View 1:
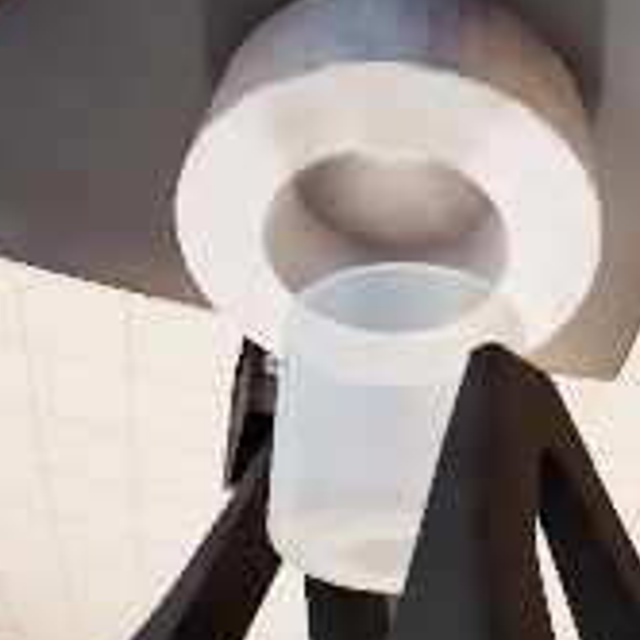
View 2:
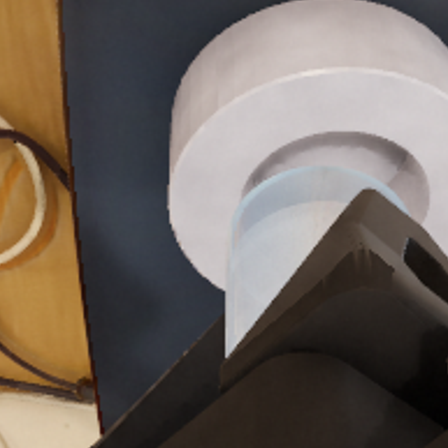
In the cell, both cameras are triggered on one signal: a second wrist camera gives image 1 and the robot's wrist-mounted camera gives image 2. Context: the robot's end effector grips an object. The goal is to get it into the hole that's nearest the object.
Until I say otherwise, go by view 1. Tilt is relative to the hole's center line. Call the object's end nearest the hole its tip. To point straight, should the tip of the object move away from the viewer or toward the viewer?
away
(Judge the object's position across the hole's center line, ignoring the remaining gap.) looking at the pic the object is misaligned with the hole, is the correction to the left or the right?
to the left
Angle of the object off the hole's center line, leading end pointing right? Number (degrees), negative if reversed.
-4
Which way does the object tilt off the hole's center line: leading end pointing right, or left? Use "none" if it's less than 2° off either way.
Left
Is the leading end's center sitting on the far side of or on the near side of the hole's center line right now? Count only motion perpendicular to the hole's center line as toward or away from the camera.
Far side
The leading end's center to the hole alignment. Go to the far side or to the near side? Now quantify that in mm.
3.7 mm to the near side
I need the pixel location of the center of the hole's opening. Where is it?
(385, 248)
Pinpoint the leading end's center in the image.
(404, 335)
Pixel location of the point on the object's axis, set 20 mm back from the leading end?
(401, 455)
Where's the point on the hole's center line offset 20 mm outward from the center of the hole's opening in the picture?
(372, 341)
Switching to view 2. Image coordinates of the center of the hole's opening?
(335, 206)
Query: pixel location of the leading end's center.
(321, 244)
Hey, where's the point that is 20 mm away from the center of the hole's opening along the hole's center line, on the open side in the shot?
(348, 276)
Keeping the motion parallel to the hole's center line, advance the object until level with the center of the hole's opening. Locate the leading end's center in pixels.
(313, 194)
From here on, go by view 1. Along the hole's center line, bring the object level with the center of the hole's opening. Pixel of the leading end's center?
(411, 268)
